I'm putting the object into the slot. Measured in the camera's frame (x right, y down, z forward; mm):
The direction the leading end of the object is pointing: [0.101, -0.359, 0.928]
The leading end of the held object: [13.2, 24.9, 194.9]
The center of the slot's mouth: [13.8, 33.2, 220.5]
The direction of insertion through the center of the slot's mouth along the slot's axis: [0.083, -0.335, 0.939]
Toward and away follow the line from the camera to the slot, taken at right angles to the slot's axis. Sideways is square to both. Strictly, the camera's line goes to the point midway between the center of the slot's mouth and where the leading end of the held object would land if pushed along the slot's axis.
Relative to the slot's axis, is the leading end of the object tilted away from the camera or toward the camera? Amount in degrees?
Toward, 2 deg
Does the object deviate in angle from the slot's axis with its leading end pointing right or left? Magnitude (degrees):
Right, 1 deg
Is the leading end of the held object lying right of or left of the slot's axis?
Right
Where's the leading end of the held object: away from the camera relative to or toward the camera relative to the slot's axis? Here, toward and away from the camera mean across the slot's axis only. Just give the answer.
Toward
